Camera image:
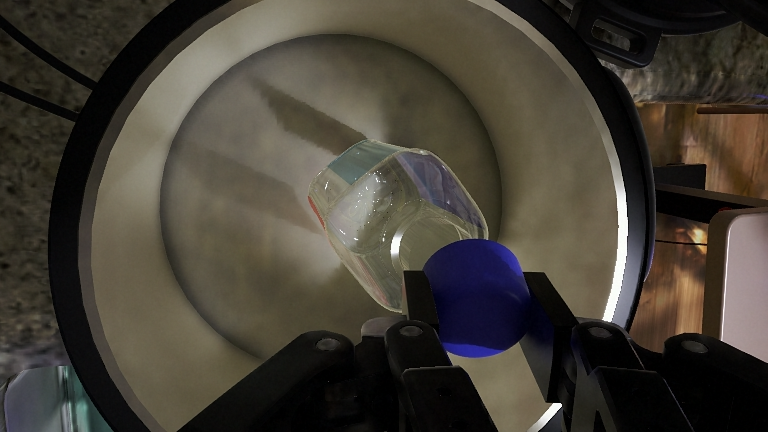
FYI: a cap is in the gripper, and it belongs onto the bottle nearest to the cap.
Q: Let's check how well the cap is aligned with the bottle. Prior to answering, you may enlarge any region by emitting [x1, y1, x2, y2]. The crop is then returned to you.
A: [350, 210, 510, 370]
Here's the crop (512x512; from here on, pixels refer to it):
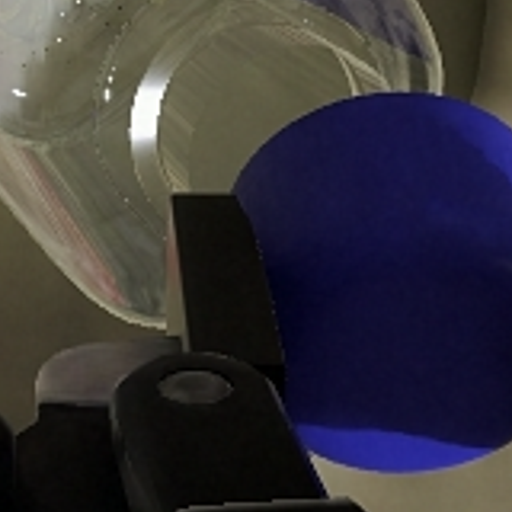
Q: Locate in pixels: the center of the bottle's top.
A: [300, 159]
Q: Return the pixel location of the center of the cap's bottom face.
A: [384, 223]
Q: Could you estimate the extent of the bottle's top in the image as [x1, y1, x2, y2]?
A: [187, 45, 410, 271]
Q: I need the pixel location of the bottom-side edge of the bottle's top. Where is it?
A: [298, 271]
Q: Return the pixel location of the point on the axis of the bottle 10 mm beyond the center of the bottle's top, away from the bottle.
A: [329, 182]
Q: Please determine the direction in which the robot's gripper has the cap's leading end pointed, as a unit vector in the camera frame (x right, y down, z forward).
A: [-0.02, -0.53, 0.85]
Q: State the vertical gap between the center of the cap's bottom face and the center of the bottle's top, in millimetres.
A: 25.7
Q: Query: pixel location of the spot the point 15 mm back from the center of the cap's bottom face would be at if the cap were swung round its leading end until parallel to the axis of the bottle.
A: [444, 271]
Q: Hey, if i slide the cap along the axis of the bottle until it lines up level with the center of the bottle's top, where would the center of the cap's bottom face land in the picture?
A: [302, 158]
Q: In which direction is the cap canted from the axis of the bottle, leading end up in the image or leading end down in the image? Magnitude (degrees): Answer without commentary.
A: 22° up
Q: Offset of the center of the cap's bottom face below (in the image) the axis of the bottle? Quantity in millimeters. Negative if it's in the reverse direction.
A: -0.1
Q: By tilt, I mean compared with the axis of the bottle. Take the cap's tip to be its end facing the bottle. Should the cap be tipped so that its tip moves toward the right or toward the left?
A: Its tip should move toward the left.
